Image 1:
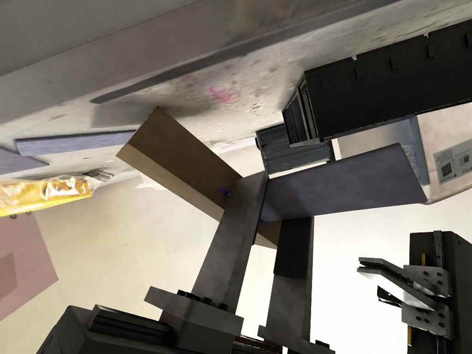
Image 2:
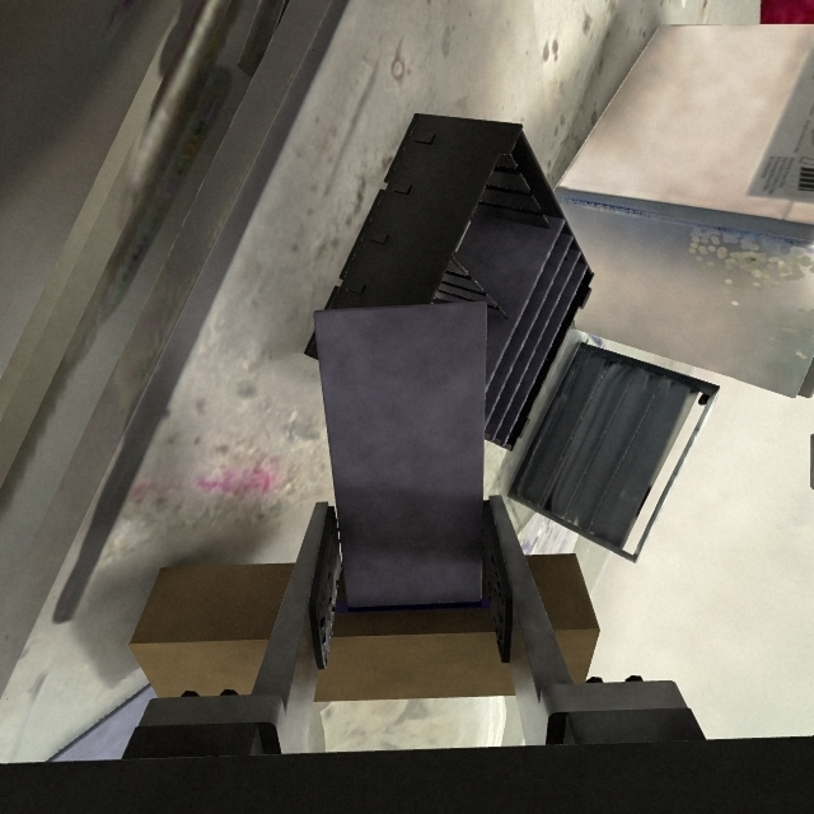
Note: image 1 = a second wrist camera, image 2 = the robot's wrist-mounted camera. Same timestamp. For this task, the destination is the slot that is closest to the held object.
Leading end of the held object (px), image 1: (246, 207)
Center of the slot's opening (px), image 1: (246, 207)
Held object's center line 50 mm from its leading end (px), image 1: (301, 197)
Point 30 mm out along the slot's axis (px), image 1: (274, 208)
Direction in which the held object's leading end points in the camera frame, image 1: [-0.68, 0.24, 0.70]
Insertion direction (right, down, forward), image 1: [-0.62, 0.10, 0.78]
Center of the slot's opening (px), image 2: (414, 604)
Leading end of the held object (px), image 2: (414, 602)
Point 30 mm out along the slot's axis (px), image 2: (412, 547)
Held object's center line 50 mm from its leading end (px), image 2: (408, 483)
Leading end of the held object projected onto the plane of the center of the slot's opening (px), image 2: (414, 604)
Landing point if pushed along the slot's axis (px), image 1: (246, 207)
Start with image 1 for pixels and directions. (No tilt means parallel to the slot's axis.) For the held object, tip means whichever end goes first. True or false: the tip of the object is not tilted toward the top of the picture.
True
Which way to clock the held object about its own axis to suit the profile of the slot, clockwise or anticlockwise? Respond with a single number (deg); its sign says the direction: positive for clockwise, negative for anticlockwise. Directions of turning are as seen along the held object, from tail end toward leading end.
1
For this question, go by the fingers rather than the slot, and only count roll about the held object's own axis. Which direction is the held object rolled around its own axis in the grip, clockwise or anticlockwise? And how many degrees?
Anticlockwise, 1°
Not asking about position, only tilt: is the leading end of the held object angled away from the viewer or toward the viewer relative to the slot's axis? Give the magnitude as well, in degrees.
Toward, 4°
